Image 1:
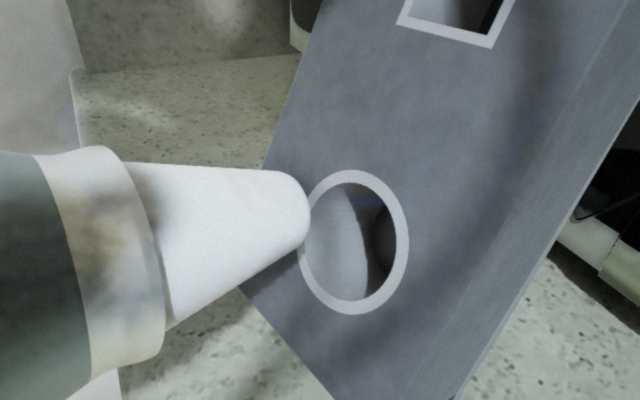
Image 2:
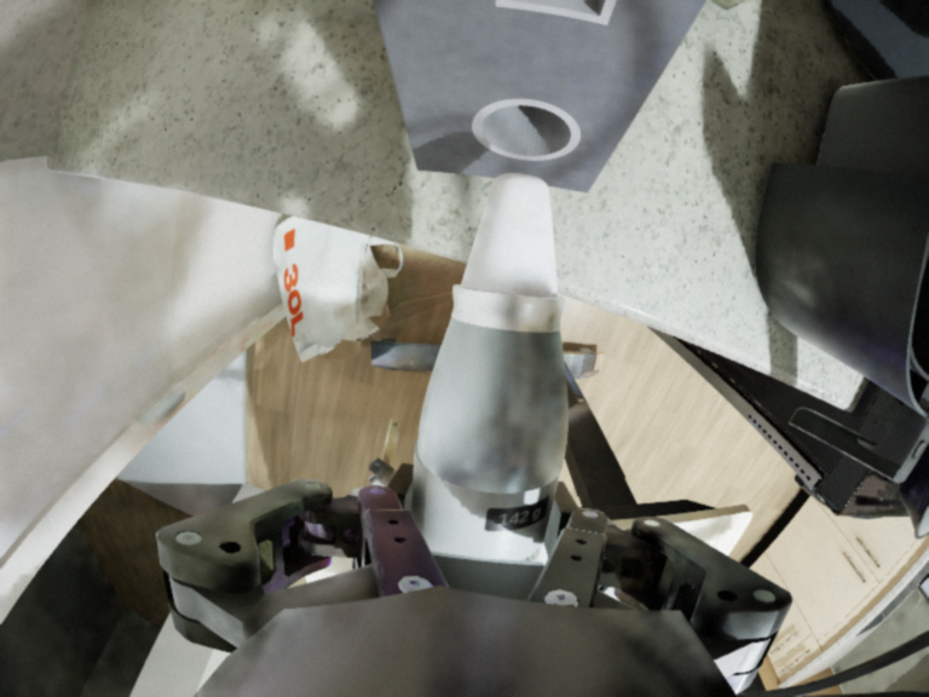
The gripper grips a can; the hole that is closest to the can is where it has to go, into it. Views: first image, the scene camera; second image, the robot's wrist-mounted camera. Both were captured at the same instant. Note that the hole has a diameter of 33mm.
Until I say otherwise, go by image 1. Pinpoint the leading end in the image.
[292, 208]
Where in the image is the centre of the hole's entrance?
[345, 241]
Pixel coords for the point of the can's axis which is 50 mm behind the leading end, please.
[36, 275]
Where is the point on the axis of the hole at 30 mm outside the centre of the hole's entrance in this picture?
[262, 243]
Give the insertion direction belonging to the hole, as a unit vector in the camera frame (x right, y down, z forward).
[0.68, 0.06, 0.73]
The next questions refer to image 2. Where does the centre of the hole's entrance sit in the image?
[526, 132]
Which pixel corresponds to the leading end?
[521, 177]
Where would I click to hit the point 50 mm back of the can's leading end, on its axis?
[505, 328]
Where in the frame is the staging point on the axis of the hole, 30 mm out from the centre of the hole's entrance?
[519, 203]
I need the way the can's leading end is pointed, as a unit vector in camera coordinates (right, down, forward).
[0.10, -0.97, -0.21]
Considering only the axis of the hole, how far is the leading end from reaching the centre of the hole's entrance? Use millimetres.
24.5 mm
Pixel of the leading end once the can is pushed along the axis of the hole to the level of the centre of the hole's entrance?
[527, 118]
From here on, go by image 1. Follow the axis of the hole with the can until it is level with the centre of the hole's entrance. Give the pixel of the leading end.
[356, 212]
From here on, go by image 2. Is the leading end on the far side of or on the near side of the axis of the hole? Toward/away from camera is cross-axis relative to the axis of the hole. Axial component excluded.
near side
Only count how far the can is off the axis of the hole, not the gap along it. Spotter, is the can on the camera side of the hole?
Yes
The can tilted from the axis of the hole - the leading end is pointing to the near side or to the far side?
near side
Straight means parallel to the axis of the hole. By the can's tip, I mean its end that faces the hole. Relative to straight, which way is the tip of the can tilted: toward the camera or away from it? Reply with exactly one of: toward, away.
toward
